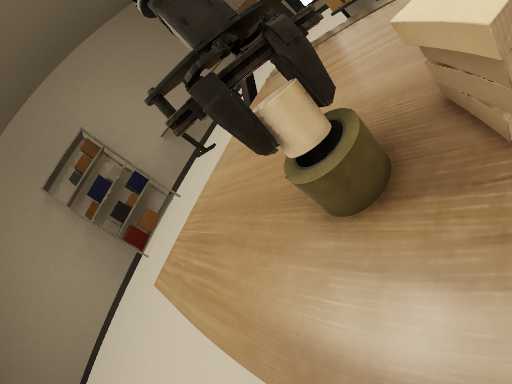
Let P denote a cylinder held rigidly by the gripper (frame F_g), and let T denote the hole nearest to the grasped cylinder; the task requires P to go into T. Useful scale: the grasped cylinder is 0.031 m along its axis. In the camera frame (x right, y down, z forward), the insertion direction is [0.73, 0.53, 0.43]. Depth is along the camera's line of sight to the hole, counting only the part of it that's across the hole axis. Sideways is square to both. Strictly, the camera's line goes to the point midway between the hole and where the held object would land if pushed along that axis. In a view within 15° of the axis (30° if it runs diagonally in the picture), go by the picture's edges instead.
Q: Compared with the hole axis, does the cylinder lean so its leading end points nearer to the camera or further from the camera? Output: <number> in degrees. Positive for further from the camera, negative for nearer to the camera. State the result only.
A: -9.0
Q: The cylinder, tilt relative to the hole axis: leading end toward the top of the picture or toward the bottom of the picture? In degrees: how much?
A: Down, 8.0°
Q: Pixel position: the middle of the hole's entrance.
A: (318, 142)
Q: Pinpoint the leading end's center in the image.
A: (309, 140)
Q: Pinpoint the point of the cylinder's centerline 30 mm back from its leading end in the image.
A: (274, 96)
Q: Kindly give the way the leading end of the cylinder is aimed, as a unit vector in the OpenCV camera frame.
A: [0.64, 0.69, 0.33]
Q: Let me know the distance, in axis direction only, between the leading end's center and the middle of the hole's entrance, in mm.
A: 4 mm
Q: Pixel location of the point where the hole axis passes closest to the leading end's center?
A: (313, 137)
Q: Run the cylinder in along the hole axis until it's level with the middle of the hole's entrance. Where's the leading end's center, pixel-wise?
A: (314, 145)
